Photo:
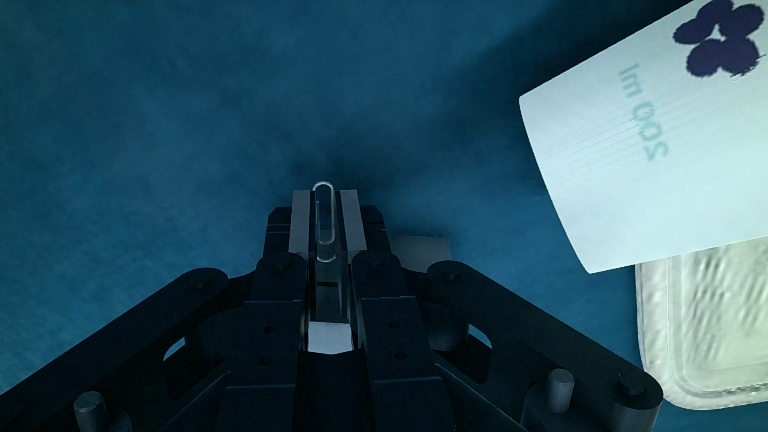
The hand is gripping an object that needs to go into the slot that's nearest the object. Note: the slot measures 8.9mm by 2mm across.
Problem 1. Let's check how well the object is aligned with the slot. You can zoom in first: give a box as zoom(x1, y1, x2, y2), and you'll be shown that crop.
zoom(250, 160, 380, 290)
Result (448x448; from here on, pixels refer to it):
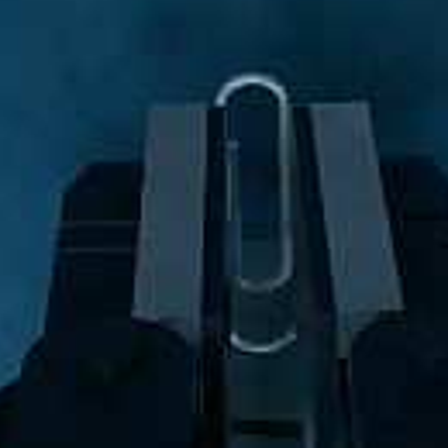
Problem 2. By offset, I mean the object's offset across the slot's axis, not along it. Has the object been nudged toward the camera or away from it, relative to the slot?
Away from it
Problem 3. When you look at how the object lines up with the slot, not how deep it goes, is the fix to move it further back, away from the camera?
No
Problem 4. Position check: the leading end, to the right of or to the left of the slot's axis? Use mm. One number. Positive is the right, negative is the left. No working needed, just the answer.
-0.3
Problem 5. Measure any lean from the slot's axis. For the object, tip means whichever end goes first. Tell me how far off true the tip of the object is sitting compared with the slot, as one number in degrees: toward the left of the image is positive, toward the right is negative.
-2°
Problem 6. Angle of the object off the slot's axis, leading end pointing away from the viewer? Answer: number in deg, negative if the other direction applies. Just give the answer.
-12
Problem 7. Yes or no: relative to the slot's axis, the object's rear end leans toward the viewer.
No
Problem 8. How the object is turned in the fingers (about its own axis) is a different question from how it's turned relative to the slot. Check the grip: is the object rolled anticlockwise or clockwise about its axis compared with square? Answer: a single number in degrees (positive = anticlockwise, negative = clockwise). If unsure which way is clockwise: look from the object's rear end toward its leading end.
2
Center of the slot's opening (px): [263, 428]
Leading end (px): [262, 351]
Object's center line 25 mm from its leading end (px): [258, 110]
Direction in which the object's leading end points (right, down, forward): [-0.03, 0.89, 0.46]
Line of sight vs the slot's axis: 45 deg
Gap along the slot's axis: 2.1 mm
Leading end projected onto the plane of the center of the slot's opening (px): [261, 367]
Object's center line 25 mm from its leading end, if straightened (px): [265, 140]
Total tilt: 12 deg
